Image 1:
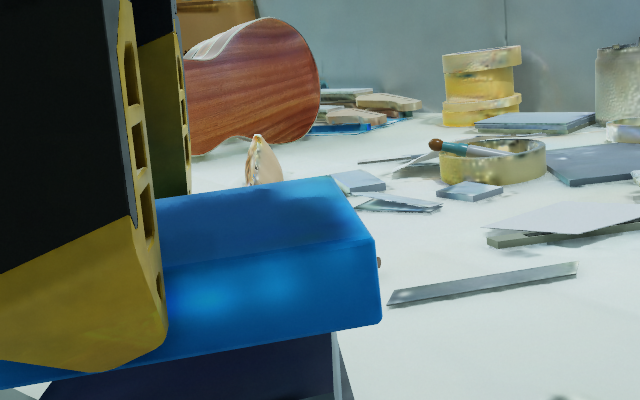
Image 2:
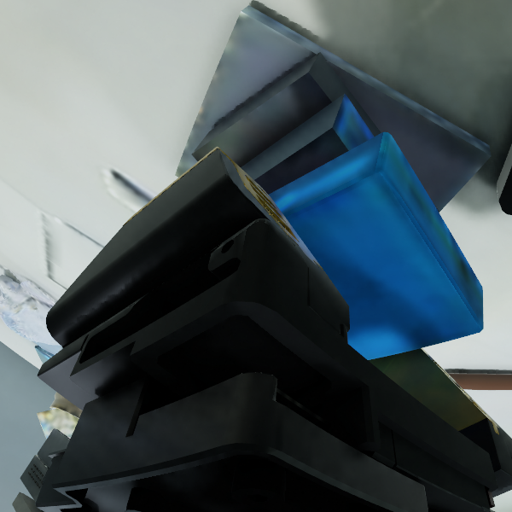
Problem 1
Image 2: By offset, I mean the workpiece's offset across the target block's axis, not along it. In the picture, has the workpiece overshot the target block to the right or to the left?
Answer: It has overshot to the right.
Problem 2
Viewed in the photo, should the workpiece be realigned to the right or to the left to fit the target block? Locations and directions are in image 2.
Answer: Left
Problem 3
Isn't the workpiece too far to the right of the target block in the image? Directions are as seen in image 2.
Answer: Yes
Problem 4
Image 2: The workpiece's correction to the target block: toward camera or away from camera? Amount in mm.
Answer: Away from camera, 5 mm.
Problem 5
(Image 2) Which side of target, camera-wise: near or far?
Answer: Near.
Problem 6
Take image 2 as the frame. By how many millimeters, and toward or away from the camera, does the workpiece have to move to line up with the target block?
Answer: 5 mm away from the camera.
